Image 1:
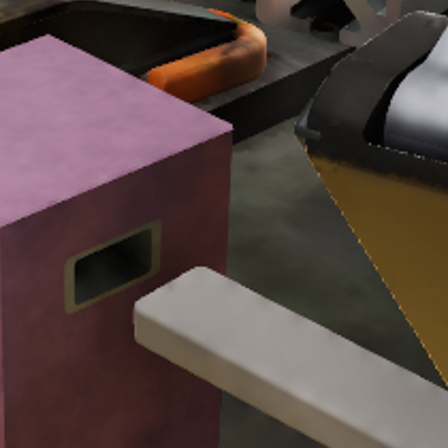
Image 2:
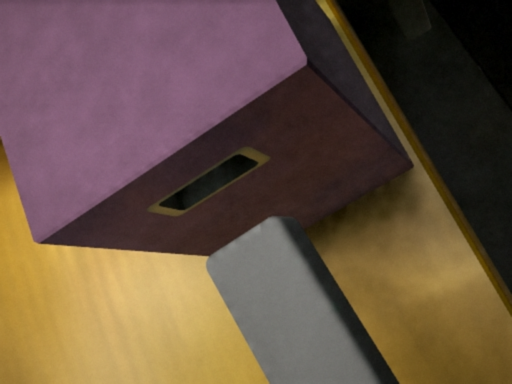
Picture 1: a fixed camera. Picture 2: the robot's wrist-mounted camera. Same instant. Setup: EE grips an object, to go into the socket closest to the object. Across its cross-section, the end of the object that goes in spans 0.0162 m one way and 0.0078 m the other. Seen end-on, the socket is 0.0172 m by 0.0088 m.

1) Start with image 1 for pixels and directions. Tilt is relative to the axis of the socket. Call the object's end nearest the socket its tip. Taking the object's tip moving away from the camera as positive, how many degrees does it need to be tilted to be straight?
5°
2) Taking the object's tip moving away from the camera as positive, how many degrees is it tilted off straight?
-5°
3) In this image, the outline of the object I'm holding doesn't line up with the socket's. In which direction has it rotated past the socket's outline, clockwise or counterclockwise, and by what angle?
Counterclockwise, 5°.
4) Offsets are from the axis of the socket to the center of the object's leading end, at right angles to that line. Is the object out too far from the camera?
Yes
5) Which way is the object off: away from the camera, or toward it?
away
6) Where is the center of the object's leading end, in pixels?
(161, 300)
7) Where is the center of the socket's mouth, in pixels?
(113, 266)
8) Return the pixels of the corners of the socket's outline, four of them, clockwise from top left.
(74, 261), (152, 226), (151, 271), (74, 306)
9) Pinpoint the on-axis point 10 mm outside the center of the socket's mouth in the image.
(154, 290)
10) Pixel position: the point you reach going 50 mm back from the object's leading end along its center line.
(410, 433)
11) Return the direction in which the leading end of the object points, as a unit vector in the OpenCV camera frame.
[-0.70, -0.41, 0.59]
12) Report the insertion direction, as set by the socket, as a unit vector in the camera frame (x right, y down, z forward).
[-0.62, -0.41, 0.66]
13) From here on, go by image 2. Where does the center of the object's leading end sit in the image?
(245, 235)
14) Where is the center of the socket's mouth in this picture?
(209, 183)
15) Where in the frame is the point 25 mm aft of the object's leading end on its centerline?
(323, 370)
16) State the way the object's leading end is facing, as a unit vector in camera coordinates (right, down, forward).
[-0.49, -0.81, 0.31]
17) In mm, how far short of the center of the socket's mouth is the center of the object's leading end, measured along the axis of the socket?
10.4 mm
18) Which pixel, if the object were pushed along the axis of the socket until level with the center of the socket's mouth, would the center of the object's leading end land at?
(221, 182)
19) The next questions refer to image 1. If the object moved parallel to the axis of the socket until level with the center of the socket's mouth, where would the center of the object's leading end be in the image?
(119, 275)
